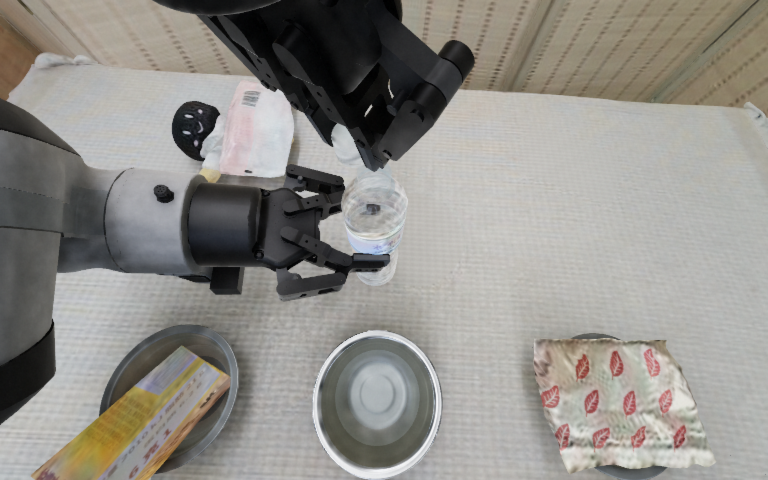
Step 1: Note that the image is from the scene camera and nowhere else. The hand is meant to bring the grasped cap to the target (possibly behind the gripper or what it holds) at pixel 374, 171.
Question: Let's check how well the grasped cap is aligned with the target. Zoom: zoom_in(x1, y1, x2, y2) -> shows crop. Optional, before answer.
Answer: zoom_in(320, 80, 450, 210)
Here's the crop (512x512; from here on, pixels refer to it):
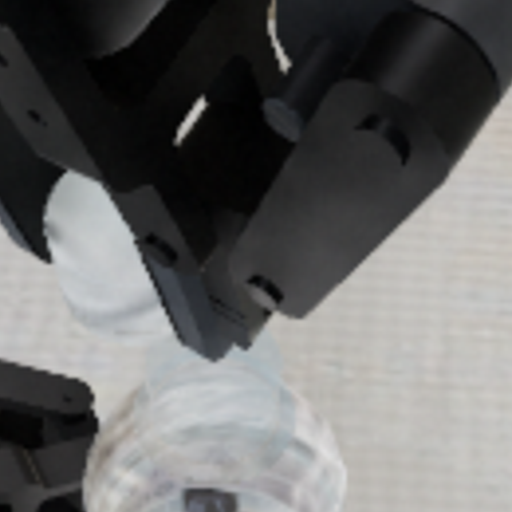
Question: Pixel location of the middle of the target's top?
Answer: (214, 361)
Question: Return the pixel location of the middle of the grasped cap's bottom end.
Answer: (146, 272)
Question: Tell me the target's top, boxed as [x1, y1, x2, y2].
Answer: [144, 306, 282, 418]
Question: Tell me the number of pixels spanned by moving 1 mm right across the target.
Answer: 5.5
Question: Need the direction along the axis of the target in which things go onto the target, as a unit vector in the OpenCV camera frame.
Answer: [-0.03, 0.40, 0.92]
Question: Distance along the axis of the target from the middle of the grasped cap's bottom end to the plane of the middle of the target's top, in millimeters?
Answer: 10.2 mm
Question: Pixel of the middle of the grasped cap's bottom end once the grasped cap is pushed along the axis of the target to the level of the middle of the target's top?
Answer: (149, 310)
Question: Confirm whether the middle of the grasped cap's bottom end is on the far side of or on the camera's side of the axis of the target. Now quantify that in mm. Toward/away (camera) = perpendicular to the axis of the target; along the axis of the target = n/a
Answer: far side, 12.1 mm
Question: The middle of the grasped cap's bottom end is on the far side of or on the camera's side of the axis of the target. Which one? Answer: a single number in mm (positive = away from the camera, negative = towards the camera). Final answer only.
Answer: 12.1
